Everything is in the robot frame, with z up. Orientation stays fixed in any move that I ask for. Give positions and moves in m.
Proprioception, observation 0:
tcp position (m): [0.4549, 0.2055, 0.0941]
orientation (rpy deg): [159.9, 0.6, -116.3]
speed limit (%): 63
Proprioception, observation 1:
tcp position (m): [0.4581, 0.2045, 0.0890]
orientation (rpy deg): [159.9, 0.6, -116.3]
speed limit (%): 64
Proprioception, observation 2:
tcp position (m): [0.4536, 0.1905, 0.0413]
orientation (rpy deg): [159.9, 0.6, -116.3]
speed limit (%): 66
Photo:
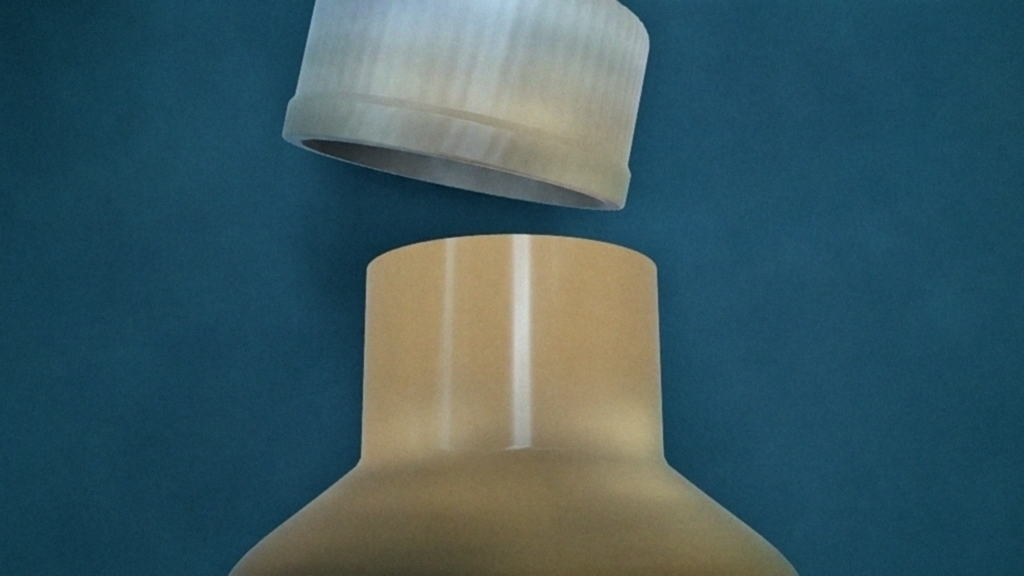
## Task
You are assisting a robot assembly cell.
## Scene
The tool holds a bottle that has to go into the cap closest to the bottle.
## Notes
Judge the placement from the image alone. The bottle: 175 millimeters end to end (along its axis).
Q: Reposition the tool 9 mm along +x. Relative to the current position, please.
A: [0.0090, 0.0000, 0.0000]
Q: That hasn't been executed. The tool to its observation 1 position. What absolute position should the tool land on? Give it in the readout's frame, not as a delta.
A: [0.4581, 0.2045, 0.0890]
